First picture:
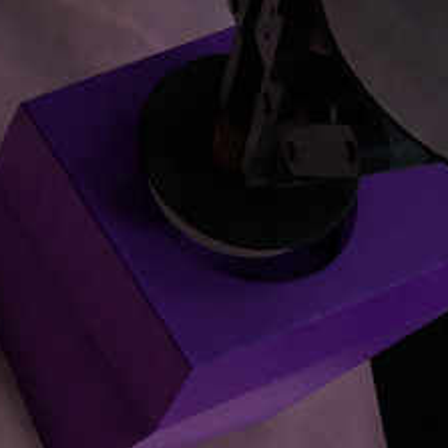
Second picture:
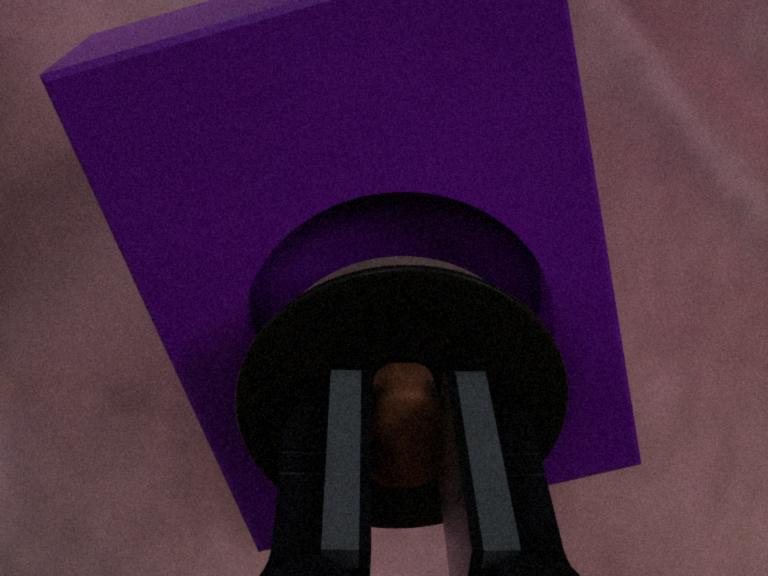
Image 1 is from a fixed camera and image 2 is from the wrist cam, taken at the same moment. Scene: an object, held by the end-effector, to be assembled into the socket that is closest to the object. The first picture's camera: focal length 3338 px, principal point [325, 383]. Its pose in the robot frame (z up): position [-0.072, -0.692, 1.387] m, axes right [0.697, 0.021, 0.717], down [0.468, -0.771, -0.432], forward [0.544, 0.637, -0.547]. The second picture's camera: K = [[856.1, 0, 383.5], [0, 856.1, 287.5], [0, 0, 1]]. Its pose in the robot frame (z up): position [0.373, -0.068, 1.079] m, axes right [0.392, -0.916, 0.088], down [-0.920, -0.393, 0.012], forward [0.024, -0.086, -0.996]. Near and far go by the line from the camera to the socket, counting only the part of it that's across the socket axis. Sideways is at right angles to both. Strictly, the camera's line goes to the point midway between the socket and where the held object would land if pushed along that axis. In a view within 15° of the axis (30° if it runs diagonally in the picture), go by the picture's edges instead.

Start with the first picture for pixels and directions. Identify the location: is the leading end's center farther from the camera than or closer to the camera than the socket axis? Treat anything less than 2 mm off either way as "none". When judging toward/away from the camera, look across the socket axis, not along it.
Closer
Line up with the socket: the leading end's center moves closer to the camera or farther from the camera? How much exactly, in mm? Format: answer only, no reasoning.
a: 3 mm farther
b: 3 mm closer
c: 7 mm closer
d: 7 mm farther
a
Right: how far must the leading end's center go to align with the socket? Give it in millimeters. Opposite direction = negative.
3
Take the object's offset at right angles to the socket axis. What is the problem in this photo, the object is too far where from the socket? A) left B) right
A
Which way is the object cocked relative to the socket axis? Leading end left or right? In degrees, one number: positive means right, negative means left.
3.0
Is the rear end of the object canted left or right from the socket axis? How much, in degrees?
Left, 3.0 degrees
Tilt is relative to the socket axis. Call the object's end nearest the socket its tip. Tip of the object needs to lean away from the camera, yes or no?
No
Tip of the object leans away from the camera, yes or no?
Yes
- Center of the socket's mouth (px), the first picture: [249, 183]
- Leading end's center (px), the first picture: [238, 176]
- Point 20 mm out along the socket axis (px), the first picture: [273, 142]
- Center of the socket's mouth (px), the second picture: [399, 337]
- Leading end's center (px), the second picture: [399, 366]
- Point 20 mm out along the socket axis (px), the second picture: [405, 397]
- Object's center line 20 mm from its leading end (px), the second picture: [404, 435]
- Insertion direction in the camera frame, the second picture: [-0.04, -0.47, 0.88]
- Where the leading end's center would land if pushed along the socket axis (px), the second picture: [398, 356]
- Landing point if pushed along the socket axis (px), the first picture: [234, 184]
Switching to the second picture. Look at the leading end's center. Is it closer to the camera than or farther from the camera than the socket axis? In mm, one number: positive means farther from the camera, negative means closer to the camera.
4
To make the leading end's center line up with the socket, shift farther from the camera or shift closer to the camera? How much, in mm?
Closer, 4 mm
